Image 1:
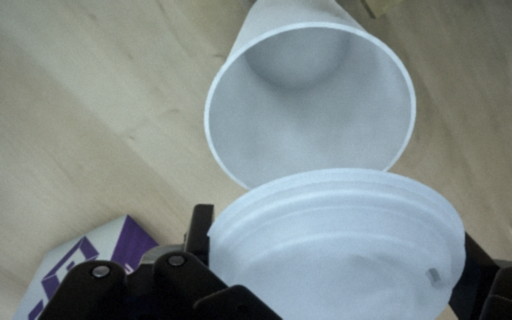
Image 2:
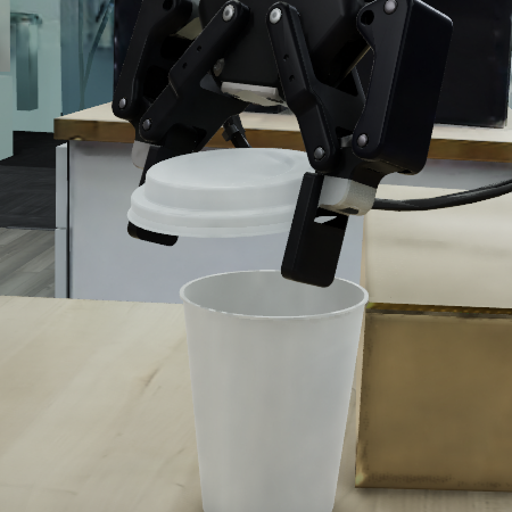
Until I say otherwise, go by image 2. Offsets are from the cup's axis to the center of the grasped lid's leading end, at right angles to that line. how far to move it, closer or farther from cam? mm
farther, 23.8 mm
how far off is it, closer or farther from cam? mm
closer, 23.8 mm
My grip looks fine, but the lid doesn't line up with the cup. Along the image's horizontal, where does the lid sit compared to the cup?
To the left of it.
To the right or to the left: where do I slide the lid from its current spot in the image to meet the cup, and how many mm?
To the right, 14.5 mm
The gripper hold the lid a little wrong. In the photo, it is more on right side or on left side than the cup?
Left side
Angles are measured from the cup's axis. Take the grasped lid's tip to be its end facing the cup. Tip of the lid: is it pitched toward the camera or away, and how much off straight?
Away, 5°
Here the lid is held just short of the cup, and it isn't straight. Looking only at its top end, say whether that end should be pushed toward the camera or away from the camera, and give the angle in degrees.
Away from the camera, 5°
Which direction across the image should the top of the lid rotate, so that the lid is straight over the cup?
Right
